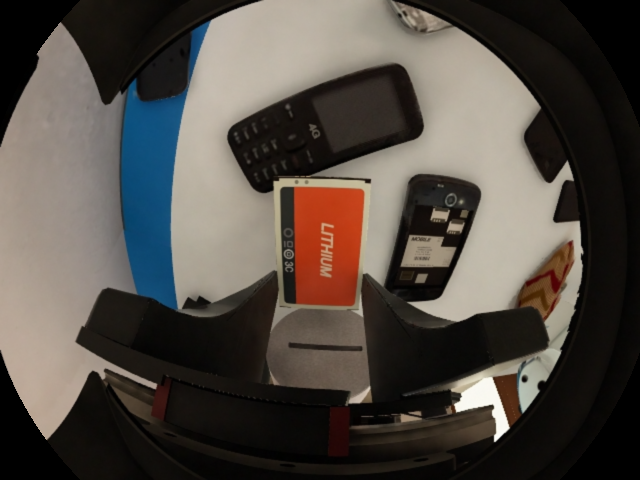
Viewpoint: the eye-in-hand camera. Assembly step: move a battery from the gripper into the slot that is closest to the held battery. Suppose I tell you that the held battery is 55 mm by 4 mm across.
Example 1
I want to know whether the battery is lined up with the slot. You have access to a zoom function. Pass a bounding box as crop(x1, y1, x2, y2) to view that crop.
crop(190, 80, 480, 370)
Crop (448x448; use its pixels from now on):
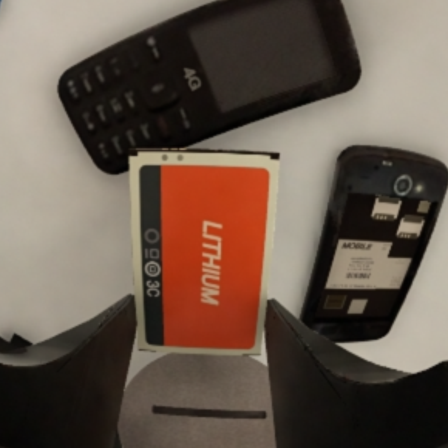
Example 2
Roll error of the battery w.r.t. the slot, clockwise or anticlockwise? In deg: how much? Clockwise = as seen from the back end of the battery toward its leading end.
Clockwise, 0.3°
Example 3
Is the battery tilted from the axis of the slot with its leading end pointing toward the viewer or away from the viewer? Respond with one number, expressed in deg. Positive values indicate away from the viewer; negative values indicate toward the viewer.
-12.9
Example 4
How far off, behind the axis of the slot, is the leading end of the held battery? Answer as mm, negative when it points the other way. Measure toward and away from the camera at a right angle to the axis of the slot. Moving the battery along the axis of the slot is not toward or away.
14
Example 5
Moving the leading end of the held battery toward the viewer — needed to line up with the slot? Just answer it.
Yes
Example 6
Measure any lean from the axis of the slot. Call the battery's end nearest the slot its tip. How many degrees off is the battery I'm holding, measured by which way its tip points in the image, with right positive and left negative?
2.0°
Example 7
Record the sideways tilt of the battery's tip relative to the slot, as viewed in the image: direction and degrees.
Right, 2.0°
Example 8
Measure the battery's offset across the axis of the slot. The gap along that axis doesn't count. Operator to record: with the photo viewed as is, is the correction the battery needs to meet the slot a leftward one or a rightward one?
Rightward
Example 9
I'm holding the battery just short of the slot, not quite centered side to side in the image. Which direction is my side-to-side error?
Leftward.
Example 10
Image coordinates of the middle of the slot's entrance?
x=209, y=413
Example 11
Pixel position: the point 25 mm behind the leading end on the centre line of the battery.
x=200, y=302
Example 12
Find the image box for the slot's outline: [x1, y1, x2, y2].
[150, 405, 266, 419]
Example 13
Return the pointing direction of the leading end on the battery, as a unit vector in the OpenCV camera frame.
[-0.02, 0.94, 0.34]
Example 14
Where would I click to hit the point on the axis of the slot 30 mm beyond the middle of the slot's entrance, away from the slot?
x=213, y=377
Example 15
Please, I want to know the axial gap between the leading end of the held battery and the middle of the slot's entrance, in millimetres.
30 mm
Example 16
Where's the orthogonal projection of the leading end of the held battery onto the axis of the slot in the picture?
x=213, y=377
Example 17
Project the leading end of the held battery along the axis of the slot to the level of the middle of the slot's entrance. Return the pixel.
x=196, y=388
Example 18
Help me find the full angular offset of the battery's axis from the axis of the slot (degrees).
13.1°
